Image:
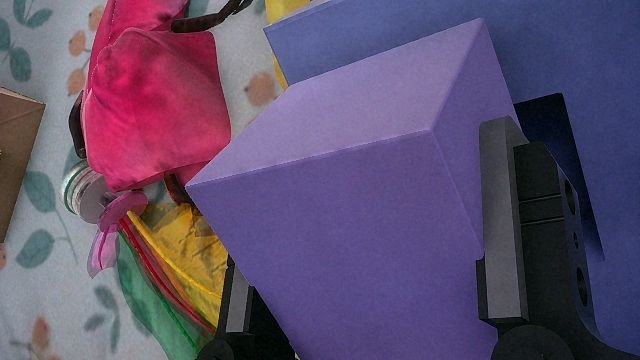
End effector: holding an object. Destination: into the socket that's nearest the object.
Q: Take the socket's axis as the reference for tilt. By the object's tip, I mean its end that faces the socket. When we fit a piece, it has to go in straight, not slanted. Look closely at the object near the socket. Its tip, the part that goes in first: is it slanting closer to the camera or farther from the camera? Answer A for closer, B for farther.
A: A
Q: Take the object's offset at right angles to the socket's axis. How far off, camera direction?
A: 18.2 mm too close to the camera.
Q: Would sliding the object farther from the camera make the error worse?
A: No
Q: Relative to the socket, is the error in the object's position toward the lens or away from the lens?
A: Toward the lens
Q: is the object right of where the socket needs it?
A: no
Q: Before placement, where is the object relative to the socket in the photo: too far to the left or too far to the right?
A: It's too far to the left.
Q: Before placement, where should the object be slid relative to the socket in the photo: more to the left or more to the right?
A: It should be slid more to the right.
